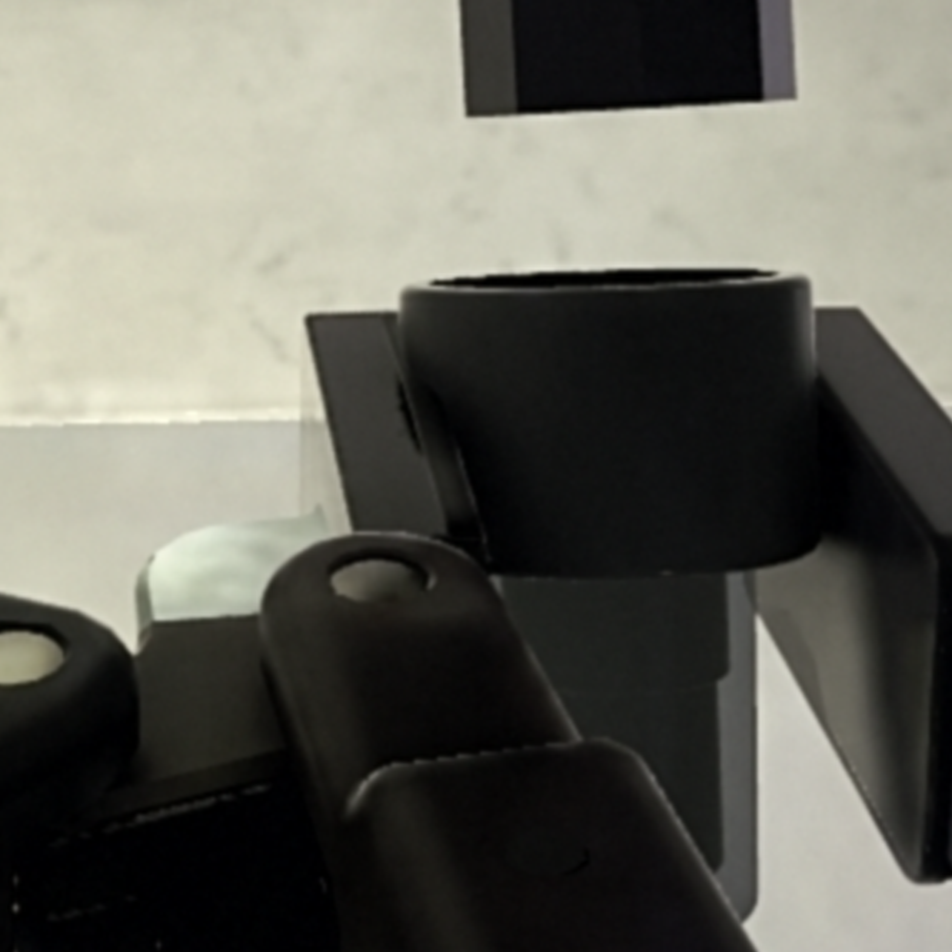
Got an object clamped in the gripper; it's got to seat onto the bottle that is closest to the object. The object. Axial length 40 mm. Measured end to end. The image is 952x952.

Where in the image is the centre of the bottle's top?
(628, 109)
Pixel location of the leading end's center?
(602, 278)
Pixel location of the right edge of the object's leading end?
(811, 272)
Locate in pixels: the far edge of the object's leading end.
(603, 268)
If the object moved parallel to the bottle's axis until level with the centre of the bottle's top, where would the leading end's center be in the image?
(593, 111)
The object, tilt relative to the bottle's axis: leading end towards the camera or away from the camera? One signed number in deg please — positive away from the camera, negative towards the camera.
1
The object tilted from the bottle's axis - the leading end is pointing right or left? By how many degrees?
Right, 1 deg
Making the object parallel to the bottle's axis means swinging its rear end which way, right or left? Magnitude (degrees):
Right, 1 deg
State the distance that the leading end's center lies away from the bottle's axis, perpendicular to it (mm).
2.2 mm
